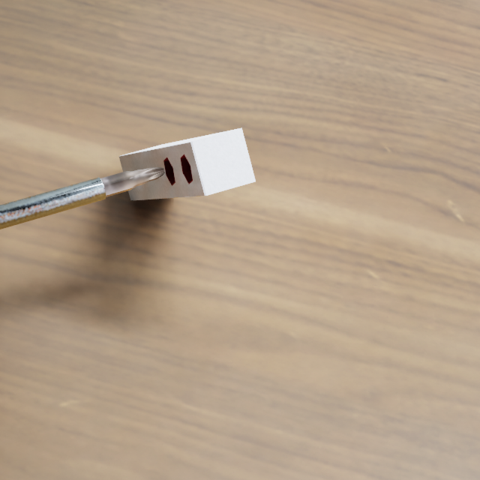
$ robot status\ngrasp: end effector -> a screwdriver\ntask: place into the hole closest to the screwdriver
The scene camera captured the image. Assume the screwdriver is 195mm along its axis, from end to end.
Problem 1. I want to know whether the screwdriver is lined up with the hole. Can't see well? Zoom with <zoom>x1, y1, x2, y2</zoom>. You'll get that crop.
<zoom>80, 120, 200, 240</zoom>
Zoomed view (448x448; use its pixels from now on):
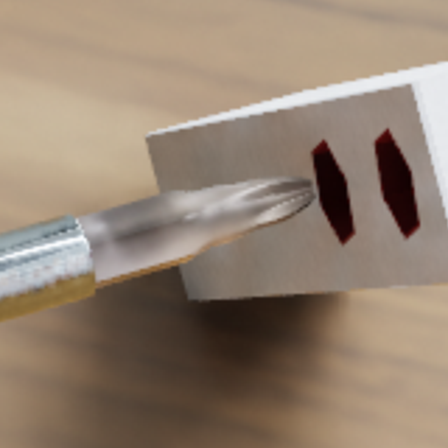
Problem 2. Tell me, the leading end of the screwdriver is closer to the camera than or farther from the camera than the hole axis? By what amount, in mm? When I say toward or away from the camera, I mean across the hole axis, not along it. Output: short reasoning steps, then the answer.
Leading end at (310, 188), hole at (333, 192)
Gap along the axis ≈ 3.7 mm
Pushed straight in, it lands at (345, 179)
Its miss has a component of 15.3 px closer to the camera
Scale that way ≈ 2.85 px/mm
Offset = 15.3 / 2.85 = 5.4 mm
So: Closer, 5.4 mm
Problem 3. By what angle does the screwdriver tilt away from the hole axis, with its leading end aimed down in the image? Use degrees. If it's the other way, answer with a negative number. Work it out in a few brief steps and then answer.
Leading end at (310, 188)
30 mm back along its center line: (27, 269)
If it were straight, that would be at (24, 267)
The difference has a component of 3.2 px down in the image
At about 10.32 px/mm, that's 3.2 / 10.32 = 0.3 mm
Its back end leans asin(0.3 / 30) = 1° that way, so its leading end points up in the image
So: -1
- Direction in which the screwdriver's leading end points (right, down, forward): [0.90, -0.28, 0.34]
